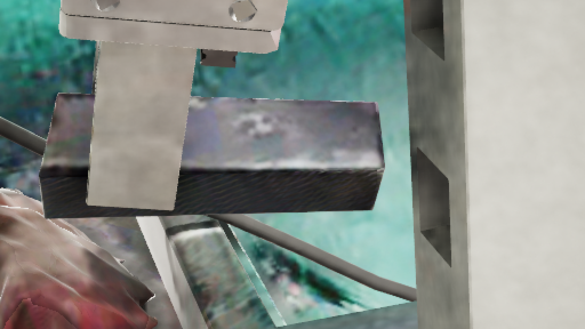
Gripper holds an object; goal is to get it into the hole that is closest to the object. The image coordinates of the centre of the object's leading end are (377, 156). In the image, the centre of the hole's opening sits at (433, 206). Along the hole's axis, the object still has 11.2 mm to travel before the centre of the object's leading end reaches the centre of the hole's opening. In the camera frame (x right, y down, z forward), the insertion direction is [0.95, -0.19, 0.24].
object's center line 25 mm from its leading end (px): (289, 156)
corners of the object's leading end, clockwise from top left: (380, 100), (385, 169), (373, 211), (368, 145)
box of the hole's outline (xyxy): [416, 145, 451, 268]
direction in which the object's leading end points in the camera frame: [1.00, 0.00, 0.09]
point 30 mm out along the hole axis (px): (332, 227)
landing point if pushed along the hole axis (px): (413, 149)
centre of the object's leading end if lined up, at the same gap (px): (396, 214)
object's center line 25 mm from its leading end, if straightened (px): (293, 173)
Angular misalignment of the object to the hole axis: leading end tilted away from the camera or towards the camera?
towards
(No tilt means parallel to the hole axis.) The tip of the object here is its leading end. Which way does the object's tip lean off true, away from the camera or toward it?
Toward
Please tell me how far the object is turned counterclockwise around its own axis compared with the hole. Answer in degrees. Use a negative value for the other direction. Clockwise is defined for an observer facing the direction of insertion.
-39
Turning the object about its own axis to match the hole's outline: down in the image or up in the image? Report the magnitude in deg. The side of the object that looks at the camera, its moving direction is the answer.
39° up
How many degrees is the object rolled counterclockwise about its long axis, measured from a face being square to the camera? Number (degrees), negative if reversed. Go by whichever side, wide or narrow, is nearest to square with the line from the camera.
28
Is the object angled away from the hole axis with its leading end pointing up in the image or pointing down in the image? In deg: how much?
11° down
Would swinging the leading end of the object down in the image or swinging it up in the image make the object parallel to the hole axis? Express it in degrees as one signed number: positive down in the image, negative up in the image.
-11
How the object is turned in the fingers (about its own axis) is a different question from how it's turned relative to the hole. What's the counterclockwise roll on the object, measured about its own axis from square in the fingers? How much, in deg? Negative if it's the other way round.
-21
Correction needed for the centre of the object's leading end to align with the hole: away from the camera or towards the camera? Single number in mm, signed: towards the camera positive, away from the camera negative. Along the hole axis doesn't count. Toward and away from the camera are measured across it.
7.5
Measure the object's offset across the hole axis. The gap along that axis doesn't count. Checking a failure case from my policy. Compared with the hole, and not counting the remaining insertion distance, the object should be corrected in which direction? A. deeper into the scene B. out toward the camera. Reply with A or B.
B
